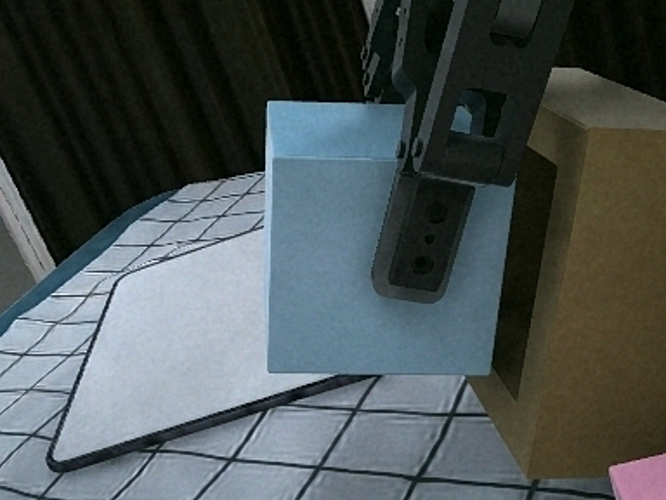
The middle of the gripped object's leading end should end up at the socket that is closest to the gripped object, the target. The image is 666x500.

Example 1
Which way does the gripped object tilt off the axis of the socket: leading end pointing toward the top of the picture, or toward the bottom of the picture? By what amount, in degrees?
0°
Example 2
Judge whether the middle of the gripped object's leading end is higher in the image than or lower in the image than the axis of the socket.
higher
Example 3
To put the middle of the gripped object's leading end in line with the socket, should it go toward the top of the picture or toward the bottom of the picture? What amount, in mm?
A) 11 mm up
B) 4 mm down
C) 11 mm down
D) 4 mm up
B
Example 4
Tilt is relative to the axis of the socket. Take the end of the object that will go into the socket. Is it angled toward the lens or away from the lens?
Toward the lens
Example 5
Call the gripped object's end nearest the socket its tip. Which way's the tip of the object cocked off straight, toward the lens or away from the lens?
Toward
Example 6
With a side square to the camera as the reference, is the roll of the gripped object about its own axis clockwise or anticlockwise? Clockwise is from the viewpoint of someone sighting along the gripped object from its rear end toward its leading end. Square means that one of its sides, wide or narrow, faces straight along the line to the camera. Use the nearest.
clockwise
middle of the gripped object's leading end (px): (477, 232)
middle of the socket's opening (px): (494, 246)
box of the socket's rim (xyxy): [449, 110, 558, 403]
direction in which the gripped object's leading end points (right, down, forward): [1.00, 0.01, 0.05]
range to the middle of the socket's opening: 30.6 cm
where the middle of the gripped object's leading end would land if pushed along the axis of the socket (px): (493, 232)
